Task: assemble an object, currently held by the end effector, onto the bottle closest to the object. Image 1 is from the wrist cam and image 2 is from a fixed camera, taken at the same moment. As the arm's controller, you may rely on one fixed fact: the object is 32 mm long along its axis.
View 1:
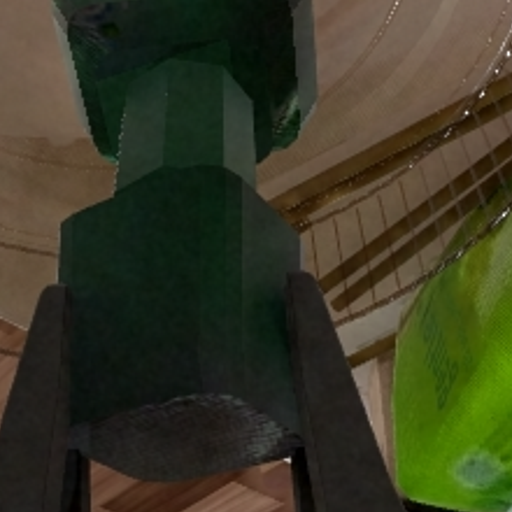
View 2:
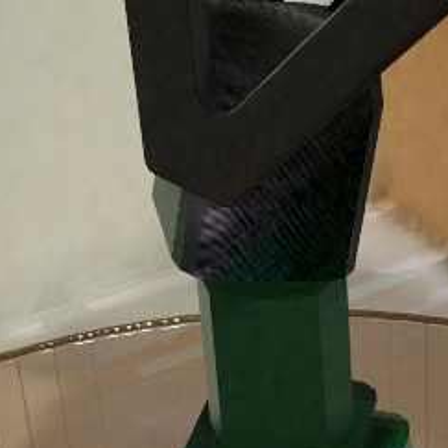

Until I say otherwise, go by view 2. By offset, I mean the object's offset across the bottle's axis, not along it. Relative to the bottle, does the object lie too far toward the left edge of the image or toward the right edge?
It lies too far toward the left edge.
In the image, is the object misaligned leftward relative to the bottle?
Yes
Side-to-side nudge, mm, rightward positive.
2.5 mm
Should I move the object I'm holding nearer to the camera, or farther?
I should move it nearer.
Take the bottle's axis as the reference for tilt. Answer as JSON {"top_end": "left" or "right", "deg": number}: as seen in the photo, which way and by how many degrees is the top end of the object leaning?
{"top_end": "right", "deg": 12}
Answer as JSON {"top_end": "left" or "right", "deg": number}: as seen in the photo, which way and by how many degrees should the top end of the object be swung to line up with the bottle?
{"top_end": "left", "deg": 12}
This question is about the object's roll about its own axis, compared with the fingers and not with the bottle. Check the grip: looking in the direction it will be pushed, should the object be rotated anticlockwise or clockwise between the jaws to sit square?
It should be rotated clockwise between the jaws.
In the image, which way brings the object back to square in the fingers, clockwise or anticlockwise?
clockwise
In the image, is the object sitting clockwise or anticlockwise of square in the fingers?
anticlockwise
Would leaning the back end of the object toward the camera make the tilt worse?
Yes
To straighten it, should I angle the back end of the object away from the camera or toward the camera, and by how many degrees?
Away from the camera, 4 degrees
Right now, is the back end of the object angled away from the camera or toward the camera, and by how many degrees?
Toward the camera, 4 degrees
